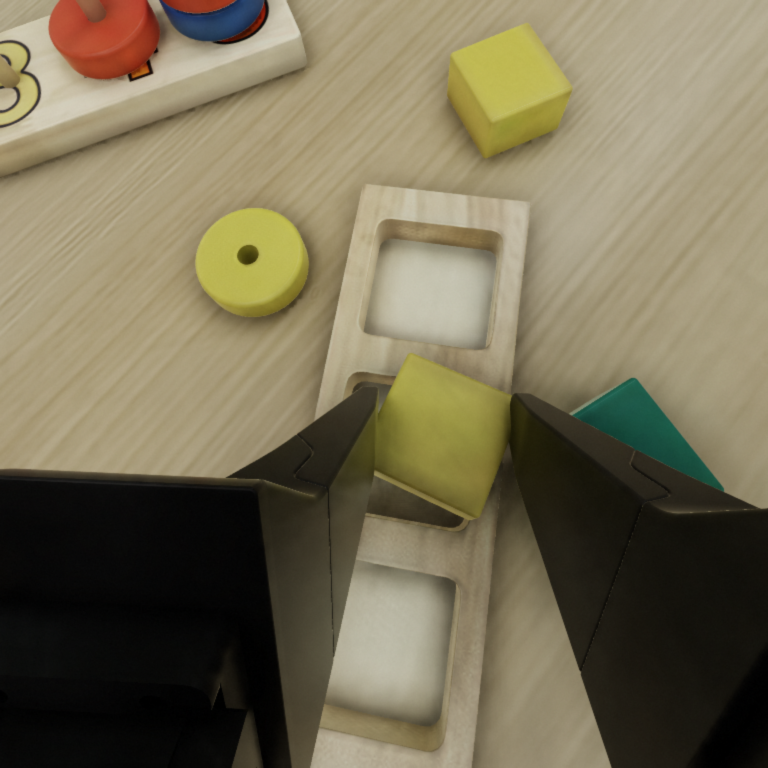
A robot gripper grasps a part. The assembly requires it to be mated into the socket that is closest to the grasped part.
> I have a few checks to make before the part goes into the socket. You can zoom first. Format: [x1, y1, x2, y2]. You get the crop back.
[250, 230, 680, 660]
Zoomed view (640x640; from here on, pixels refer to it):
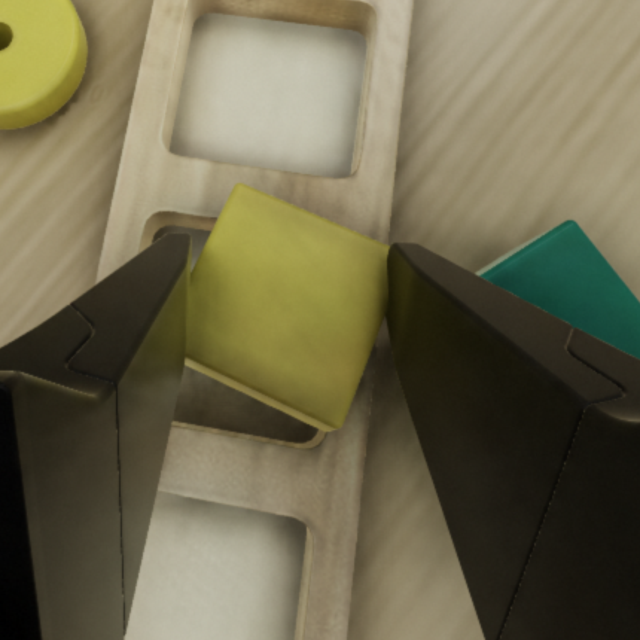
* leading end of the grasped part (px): (278, 311)
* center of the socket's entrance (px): (231, 324)
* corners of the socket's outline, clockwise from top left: (147, 207), (351, 238), (325, 454), (106, 413)
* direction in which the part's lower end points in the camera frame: [0.00, 0.34, 0.94]

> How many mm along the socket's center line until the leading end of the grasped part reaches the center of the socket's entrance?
Unclear when looking along the axis: roughly 0 to 8 mm. A side view would settle it.
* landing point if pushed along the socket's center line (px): (277, 314)

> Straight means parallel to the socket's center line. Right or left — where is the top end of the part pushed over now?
It is pushed over to the right.

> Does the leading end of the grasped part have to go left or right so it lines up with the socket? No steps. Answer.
left

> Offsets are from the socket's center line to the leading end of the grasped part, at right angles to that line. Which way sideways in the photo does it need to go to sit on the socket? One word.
left

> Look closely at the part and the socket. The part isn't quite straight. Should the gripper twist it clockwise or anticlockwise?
anticlockwise

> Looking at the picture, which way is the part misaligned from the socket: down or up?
Up

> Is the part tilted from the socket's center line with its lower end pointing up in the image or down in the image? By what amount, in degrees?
down, 6°

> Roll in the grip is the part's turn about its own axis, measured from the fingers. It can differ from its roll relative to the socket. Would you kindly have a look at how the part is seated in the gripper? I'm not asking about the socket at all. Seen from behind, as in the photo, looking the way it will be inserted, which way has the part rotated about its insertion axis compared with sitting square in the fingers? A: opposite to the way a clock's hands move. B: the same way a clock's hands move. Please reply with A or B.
B

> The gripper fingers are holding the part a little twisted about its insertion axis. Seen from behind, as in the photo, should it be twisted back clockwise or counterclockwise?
Counterclockwise
